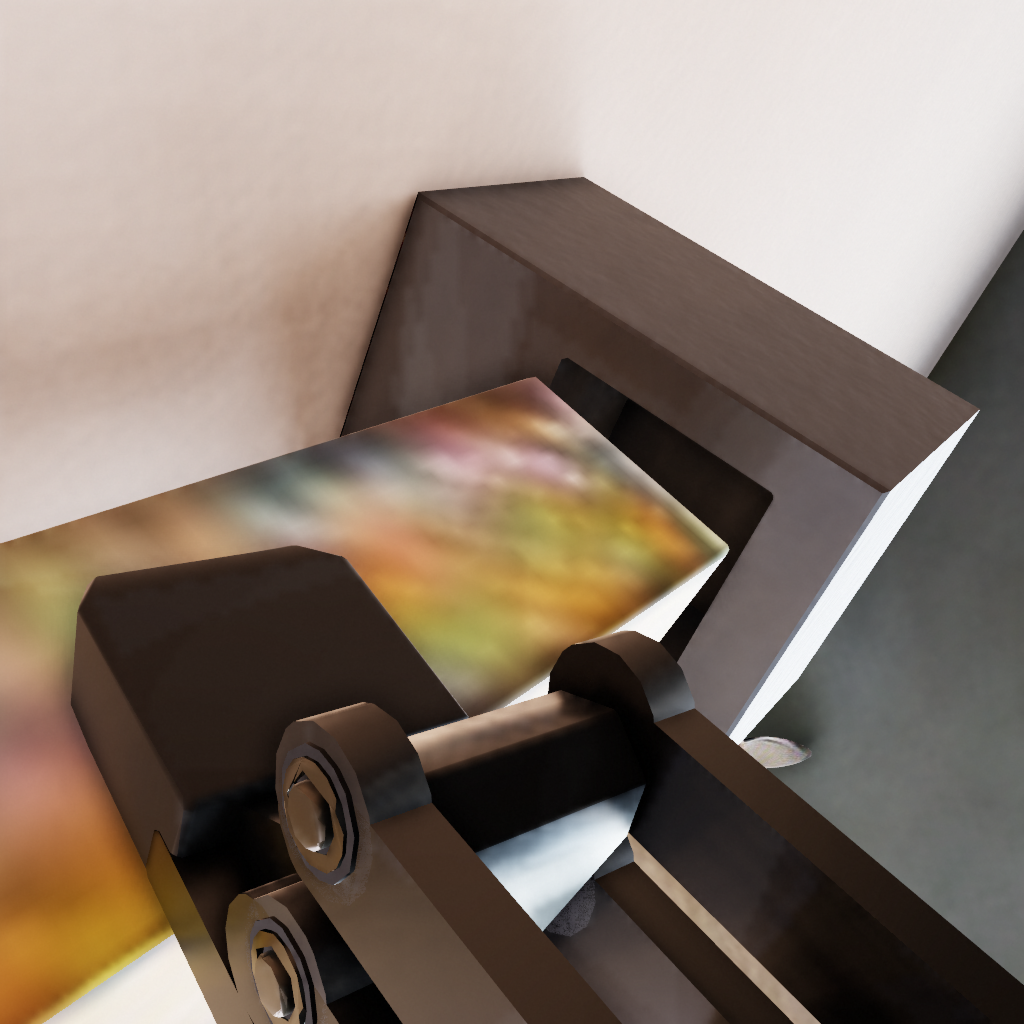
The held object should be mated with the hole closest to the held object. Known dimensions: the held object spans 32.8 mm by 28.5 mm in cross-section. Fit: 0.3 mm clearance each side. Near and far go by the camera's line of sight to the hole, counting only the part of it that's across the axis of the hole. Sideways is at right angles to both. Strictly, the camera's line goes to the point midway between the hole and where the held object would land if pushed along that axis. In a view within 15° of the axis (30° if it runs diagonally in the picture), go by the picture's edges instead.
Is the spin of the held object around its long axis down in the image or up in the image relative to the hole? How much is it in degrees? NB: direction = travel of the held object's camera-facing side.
6.5 degrees down

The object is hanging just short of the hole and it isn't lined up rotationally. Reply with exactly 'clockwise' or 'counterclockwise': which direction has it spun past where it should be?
clockwise

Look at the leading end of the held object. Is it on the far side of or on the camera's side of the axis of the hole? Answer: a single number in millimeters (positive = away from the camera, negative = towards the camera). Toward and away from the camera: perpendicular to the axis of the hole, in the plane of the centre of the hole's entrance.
1

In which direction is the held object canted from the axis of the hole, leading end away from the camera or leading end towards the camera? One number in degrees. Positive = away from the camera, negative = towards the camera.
-1.3

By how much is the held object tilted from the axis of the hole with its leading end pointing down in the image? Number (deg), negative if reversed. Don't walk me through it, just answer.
1.4

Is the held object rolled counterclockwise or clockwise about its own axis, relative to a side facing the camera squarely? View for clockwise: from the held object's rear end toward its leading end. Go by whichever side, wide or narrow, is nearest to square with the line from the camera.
Counterclockwise
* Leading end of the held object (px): (558, 566)
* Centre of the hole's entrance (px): (606, 538)
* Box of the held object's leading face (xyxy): [418, 373, 732, 743]
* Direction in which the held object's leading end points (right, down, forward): [0.58, -0.27, 0.77]
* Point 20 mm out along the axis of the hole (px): (513, 595)

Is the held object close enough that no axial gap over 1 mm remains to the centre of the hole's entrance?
No
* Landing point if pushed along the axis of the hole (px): (602, 539)
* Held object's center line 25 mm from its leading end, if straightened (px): (419, 650)
